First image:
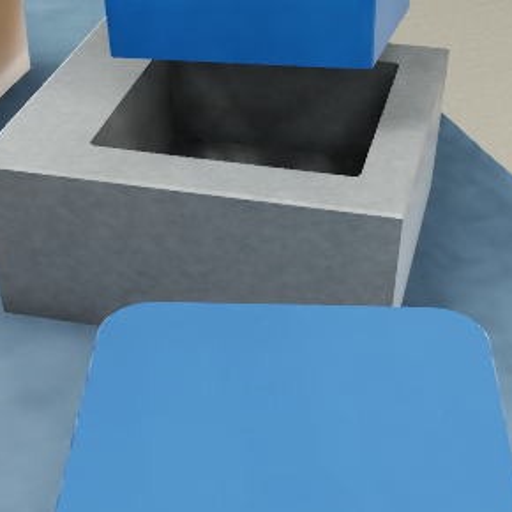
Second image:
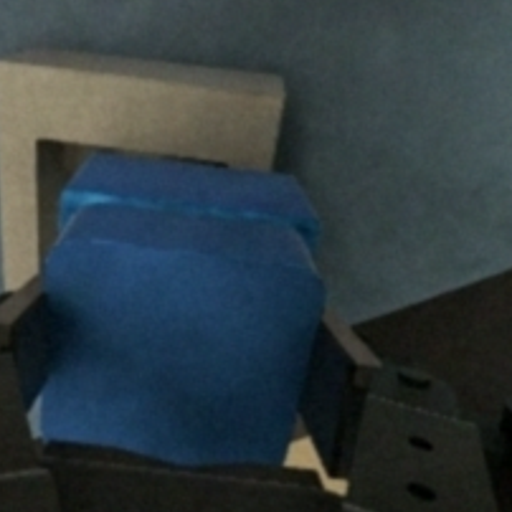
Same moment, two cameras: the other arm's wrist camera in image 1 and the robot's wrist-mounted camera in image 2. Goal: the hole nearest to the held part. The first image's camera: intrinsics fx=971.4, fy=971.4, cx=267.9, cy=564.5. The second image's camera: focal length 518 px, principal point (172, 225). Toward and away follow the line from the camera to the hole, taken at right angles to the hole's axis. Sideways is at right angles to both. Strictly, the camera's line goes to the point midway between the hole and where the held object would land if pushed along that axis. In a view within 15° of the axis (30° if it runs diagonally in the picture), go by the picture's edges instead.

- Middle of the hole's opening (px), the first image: (253, 101)
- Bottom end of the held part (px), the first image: (268, 30)
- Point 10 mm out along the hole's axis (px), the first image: (253, 59)
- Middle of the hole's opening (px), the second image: (125, 238)
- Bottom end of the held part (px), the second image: (180, 257)
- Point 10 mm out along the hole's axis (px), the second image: (117, 251)
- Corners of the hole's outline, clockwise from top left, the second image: (35, 136), (229, 162), (205, 329), (39, 301)
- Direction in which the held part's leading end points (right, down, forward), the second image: [0.04, -0.37, 0.93]
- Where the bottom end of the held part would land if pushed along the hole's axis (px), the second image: (184, 245)
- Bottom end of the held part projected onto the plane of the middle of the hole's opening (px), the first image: (268, 67)

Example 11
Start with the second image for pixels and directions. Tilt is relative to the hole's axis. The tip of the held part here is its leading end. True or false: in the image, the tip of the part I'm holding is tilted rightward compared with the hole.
False

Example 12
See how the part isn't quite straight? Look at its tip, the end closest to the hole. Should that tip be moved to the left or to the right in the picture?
Right

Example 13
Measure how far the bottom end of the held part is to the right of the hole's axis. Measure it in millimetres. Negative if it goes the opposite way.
+19.9

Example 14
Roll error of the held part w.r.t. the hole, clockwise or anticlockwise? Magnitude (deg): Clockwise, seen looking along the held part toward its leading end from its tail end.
Clockwise, 1°

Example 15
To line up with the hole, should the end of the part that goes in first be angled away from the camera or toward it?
toward

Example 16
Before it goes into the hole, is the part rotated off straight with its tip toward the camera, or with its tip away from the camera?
It's rotated with its tip away from the camera.

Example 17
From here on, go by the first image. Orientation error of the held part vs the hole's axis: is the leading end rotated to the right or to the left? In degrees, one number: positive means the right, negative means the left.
+2

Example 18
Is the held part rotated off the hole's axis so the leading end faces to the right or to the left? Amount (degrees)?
Right, 2°
